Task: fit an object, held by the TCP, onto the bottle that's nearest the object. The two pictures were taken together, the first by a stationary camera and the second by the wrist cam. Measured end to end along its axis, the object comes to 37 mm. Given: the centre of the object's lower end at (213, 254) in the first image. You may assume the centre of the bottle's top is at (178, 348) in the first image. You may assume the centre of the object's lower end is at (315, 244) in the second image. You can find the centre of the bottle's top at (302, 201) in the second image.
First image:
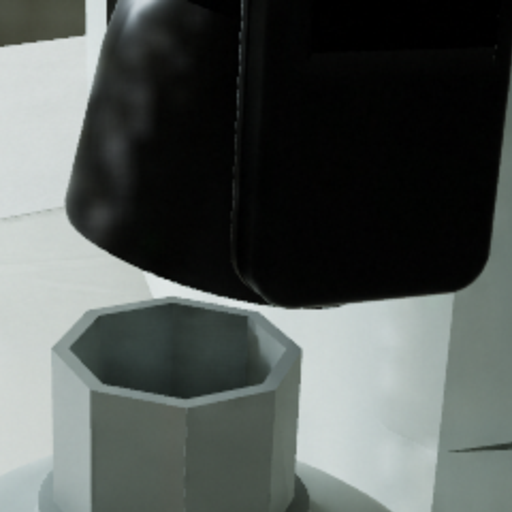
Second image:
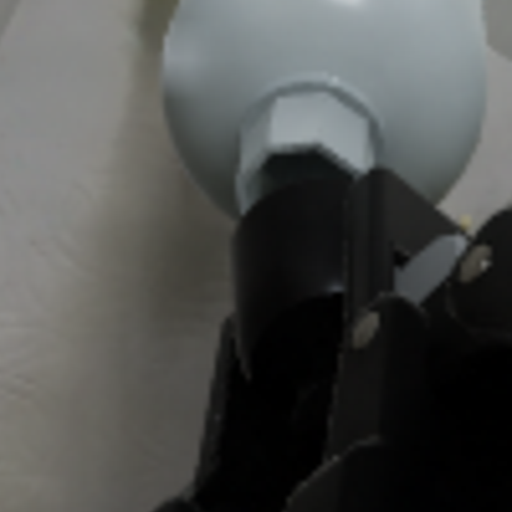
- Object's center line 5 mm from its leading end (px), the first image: (228, 202)
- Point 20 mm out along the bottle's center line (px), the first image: (183, 140)
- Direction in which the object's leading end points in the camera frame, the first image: [-0.31, 0.89, 0.33]
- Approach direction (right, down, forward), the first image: [-0.10, 0.87, 0.49]
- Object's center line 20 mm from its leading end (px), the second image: (334, 345)
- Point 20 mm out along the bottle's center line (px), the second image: (288, 279)
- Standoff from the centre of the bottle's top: 8.7 mm
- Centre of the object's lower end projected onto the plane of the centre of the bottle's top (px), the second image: (320, 211)
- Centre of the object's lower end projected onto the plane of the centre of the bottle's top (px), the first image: (210, 340)
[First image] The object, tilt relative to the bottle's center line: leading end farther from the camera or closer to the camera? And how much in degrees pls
Closer, 8°
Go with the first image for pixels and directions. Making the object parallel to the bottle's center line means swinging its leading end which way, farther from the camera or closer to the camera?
Farther
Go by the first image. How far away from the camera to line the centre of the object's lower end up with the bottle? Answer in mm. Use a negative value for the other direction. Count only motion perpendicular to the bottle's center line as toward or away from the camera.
-1.9
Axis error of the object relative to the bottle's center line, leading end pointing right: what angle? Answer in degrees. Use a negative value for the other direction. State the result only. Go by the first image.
-13
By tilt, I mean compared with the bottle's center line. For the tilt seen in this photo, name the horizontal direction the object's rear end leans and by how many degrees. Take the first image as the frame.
Right, 13°
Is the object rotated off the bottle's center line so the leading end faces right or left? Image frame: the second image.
Left
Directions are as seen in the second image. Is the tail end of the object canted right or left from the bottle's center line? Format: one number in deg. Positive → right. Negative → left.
14
